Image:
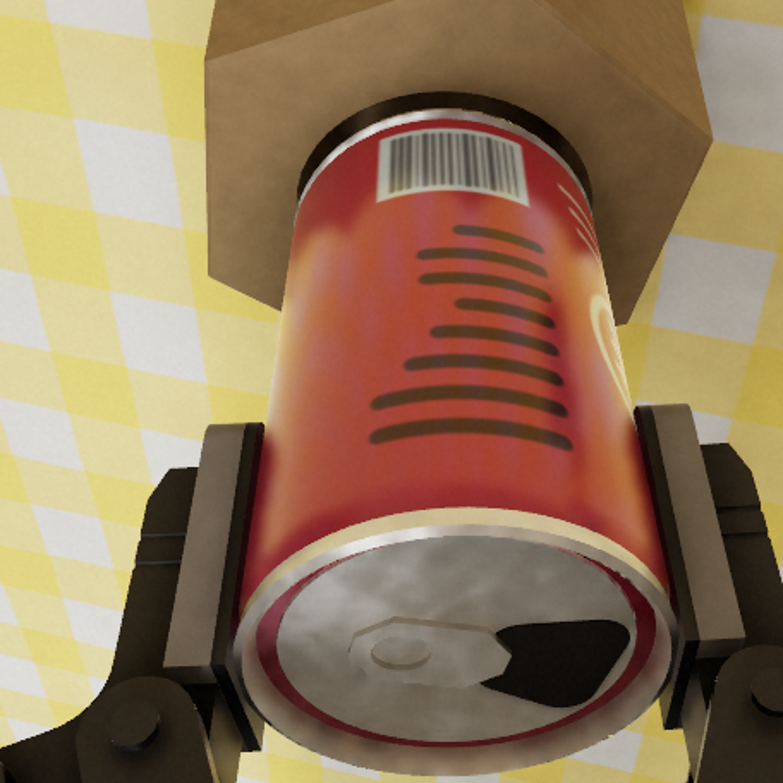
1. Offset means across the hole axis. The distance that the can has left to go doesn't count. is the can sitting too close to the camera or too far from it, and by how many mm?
too close to the camera, 3 mm
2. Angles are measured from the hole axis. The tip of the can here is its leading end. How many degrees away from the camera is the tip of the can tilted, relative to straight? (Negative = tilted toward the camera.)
11°
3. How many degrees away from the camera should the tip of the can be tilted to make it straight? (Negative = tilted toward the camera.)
-11°
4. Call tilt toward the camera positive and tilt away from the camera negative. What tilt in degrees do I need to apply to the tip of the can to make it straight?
+11°
